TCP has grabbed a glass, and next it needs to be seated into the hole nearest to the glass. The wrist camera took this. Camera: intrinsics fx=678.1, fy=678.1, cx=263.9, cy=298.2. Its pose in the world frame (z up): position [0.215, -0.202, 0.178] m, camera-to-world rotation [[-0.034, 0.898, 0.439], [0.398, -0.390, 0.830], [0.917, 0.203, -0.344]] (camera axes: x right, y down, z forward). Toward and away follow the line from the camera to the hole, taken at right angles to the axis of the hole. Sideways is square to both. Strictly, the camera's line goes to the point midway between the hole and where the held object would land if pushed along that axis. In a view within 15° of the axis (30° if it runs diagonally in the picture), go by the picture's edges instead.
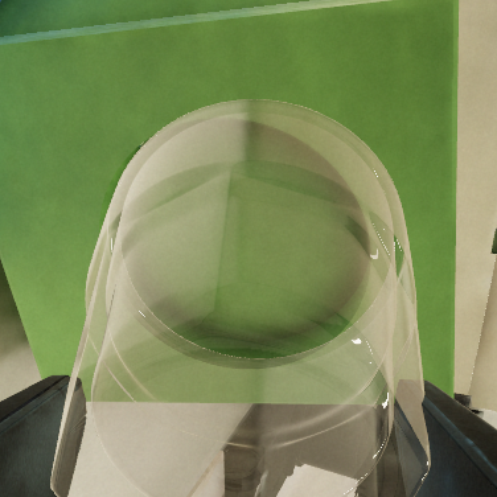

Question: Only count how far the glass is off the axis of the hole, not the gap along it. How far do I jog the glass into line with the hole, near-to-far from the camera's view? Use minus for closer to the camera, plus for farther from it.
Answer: +12.3 mm
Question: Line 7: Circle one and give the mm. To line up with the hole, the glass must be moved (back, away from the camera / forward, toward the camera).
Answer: Back, away from the camera, 12.3 mm
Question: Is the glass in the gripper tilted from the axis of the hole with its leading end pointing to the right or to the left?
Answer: left
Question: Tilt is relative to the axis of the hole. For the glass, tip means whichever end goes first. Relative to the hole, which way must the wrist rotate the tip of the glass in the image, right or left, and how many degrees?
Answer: Right, 8 degrees
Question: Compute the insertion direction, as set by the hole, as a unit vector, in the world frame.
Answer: [-0.07, 0.97, -0.24]
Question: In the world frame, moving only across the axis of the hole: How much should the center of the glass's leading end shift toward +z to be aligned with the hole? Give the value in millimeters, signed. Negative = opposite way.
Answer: -9.6
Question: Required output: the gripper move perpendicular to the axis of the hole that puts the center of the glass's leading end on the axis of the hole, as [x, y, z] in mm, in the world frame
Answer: [9.4, -1.6, -9.6]
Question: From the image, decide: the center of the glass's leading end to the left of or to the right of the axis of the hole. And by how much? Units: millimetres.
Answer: right, 5.5 mm
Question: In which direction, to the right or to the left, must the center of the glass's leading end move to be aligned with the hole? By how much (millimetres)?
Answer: left, 5.5 mm
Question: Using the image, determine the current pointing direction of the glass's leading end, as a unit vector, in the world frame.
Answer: [-0.08, 0.92, -0.37]
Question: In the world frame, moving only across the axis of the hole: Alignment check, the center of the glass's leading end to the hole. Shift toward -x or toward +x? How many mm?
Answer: +x, 9.4 mm
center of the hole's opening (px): x=231, y=255
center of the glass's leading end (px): x=256, y=246
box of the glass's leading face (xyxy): [110, 97, 403, 365]
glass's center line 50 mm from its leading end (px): x=248, y=344
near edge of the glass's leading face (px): x=318, y=110
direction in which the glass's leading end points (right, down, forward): [0.03, -0.51, 0.86]
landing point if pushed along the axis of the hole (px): x=262, y=230
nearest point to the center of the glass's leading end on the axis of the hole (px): x=223, y=271
